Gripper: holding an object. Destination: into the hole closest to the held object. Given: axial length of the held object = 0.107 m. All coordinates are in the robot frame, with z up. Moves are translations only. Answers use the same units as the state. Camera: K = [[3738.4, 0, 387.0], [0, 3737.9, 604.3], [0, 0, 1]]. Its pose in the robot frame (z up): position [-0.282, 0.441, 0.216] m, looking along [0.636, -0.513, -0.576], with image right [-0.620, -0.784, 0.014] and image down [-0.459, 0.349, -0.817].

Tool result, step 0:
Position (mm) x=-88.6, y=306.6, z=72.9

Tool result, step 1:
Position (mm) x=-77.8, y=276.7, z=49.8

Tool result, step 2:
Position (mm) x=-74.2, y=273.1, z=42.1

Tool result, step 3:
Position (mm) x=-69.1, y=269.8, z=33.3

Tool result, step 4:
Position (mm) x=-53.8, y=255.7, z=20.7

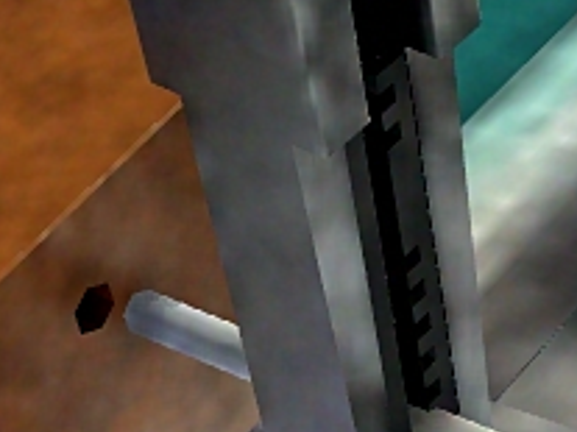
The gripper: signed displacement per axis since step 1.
x=24.0, y=-21.0, z=-29.1

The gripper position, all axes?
x=-53.8, y=255.7, z=20.7
